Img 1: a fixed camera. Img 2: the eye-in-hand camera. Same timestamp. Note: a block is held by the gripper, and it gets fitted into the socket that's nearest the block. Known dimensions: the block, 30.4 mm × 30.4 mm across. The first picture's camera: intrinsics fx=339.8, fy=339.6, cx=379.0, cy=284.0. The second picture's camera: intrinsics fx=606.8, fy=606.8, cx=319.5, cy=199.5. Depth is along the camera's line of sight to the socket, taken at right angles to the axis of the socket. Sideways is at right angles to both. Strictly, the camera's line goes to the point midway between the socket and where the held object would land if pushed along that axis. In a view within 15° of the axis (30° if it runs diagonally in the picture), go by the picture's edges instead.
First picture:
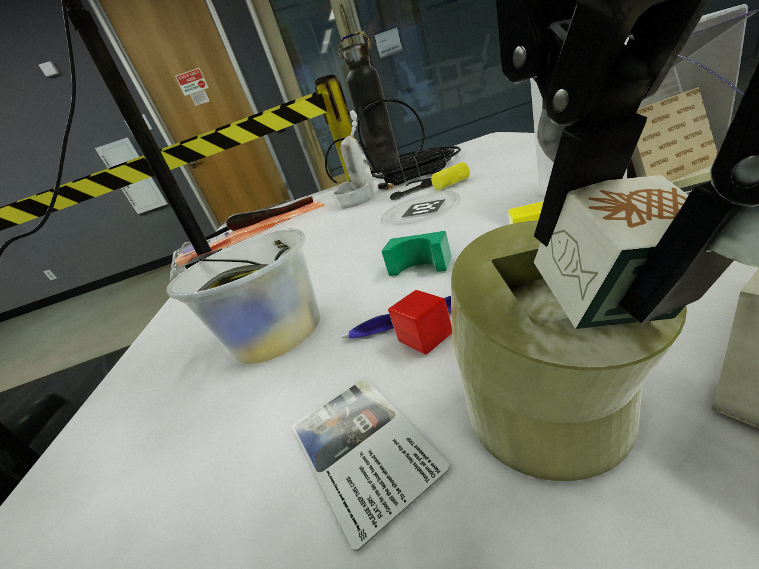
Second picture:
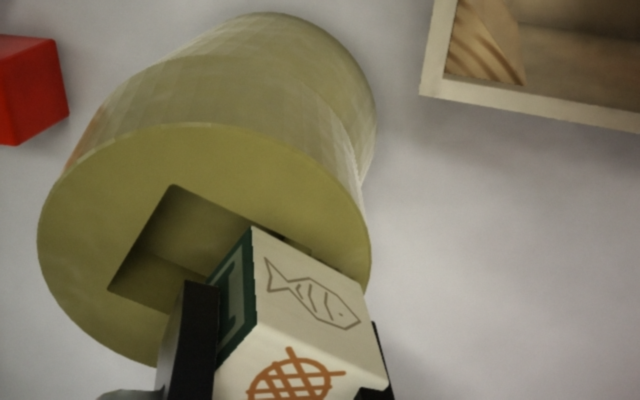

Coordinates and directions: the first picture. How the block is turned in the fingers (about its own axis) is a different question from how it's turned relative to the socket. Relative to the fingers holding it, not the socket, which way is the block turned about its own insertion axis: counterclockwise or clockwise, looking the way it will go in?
Clockwise
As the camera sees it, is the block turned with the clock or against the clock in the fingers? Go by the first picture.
with
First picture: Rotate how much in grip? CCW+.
+15°
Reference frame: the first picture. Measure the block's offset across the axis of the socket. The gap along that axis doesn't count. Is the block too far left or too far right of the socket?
right
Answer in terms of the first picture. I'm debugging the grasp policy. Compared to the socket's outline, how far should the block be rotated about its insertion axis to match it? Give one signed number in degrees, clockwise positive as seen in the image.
-5°
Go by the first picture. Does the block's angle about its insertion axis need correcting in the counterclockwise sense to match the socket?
Yes.
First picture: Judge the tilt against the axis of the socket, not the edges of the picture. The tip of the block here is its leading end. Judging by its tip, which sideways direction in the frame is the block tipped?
Left
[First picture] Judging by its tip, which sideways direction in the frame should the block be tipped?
Right
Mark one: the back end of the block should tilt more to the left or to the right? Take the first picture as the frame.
left
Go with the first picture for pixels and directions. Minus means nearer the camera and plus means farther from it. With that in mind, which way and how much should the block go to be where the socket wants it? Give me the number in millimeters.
+7.0 mm
